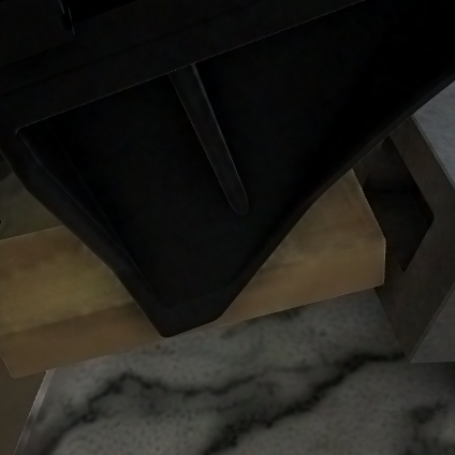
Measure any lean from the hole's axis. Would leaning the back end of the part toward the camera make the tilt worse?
No
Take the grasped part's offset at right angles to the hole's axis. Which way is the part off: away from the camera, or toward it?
away
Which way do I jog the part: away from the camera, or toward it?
toward
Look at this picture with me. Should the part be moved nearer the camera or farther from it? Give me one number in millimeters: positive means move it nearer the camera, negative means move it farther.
+4.2 mm
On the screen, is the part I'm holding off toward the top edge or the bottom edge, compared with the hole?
bottom
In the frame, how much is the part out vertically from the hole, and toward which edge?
4.1 mm, toward the bottom edge
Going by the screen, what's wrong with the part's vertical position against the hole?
It's low
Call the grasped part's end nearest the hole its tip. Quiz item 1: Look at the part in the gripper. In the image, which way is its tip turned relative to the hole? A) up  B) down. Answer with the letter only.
A
